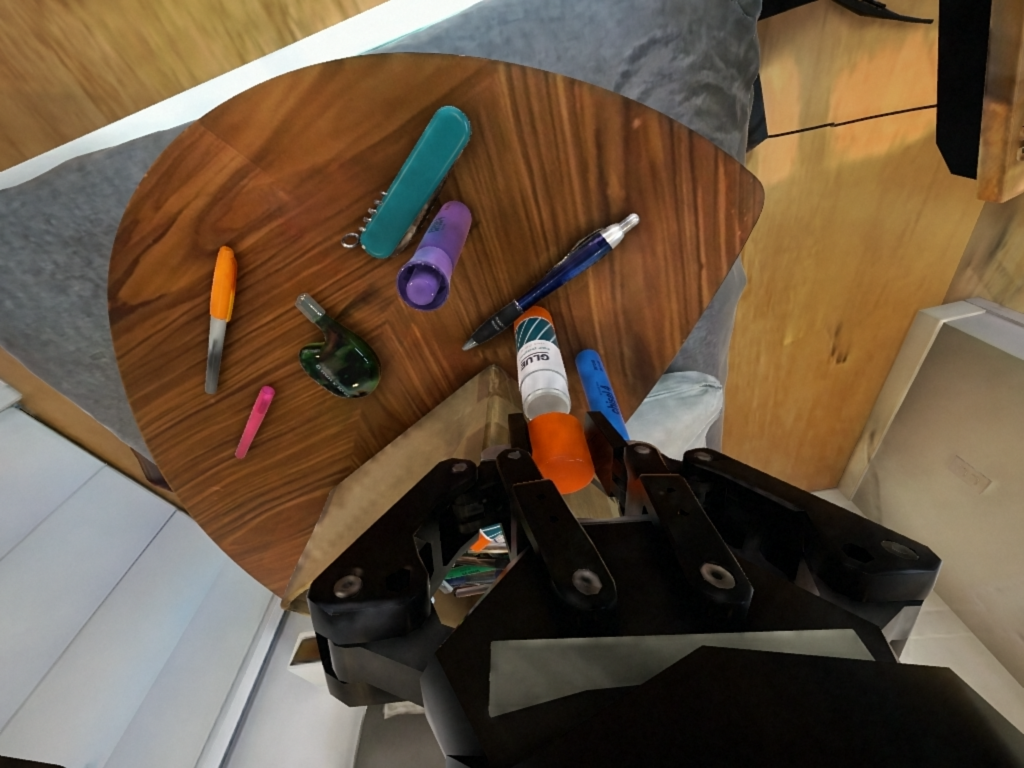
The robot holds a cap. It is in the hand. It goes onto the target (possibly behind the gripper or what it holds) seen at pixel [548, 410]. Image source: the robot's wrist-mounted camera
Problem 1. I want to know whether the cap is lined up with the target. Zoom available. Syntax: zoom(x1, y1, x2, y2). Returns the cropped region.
zoom(500, 370, 630, 500)
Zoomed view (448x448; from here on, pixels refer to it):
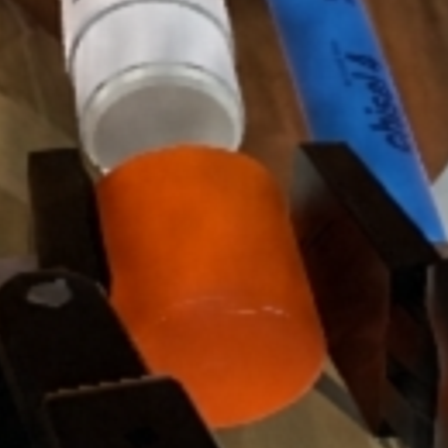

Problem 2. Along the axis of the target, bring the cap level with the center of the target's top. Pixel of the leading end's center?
x=167, y=131

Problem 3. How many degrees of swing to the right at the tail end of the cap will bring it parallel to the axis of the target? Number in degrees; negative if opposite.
-1

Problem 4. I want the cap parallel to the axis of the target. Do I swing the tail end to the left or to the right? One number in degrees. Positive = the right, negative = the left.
-1

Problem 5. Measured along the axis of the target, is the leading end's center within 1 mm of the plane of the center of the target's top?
no

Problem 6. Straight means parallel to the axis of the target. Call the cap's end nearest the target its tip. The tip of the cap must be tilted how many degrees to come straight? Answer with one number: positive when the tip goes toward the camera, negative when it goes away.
-6°

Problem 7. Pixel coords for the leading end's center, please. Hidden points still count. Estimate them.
x=180, y=213

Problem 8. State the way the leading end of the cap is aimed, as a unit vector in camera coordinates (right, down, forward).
[-0.06, -0.67, 0.74]

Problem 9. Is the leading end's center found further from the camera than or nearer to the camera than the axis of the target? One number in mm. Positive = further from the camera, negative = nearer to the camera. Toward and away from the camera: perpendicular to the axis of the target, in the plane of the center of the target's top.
-1.5

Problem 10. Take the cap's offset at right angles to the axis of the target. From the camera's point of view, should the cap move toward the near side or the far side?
Toward the far side.

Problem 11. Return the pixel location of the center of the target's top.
x=165, y=139

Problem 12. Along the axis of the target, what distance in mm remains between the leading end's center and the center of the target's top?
17.4 mm

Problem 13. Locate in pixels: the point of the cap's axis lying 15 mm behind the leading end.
x=197, y=304

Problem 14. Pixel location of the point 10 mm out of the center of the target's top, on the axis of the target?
x=172, y=185

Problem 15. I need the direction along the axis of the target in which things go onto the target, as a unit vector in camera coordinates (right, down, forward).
[-0.02, -0.59, 0.81]

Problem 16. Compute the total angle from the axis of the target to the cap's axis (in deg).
6°

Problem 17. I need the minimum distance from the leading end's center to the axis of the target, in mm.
1.6 mm
